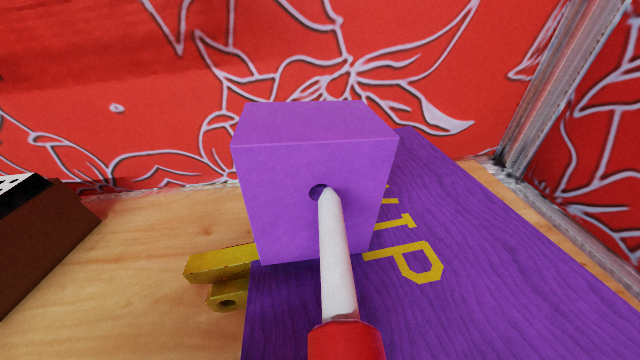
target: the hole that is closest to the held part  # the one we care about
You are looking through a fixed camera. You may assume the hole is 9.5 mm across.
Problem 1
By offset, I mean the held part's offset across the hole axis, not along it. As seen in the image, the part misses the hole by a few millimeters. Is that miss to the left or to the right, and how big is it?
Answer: To the right, 3.1 mm
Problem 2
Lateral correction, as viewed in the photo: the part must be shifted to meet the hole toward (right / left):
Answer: Left
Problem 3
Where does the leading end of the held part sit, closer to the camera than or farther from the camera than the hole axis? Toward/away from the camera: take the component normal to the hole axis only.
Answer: closer
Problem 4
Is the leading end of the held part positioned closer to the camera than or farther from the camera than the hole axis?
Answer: closer
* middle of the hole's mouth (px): [320, 192]
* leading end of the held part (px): [328, 190]
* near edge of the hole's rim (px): [317, 184]
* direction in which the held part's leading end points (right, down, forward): [-0.03, -0.62, 0.78]
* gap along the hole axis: 5.1 mm
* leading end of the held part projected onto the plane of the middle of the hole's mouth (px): [325, 182]
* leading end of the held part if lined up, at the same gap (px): [322, 201]
